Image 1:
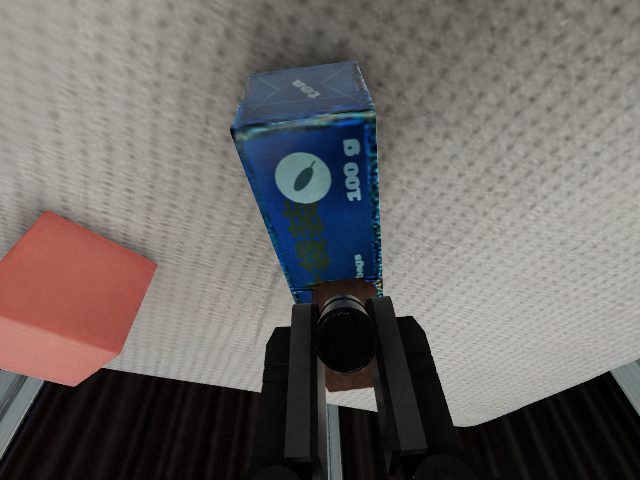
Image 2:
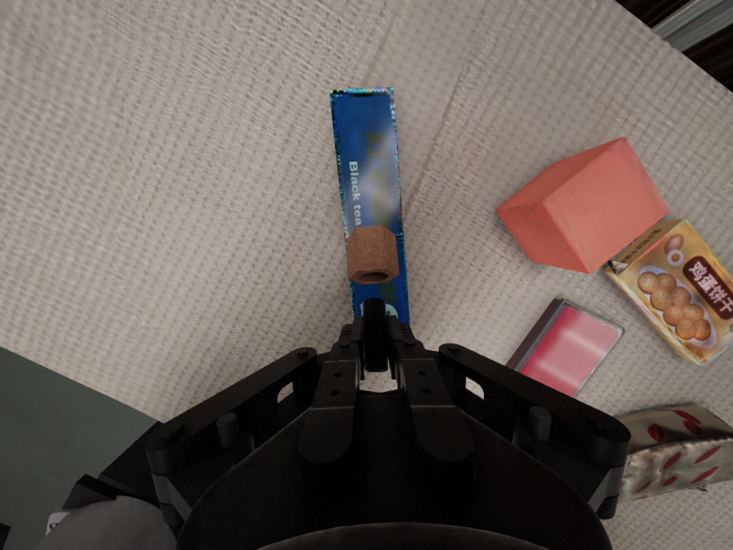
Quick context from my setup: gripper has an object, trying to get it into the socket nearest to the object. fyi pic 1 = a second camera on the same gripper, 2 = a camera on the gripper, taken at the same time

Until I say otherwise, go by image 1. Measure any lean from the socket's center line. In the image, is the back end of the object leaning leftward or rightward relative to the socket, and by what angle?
Rightward, 2°
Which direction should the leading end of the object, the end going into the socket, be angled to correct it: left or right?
right
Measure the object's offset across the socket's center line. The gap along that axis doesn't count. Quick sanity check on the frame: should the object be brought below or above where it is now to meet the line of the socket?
Below
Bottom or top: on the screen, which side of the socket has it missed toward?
top
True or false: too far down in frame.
False
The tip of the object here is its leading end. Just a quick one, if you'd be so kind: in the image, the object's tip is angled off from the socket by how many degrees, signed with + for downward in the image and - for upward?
-9°
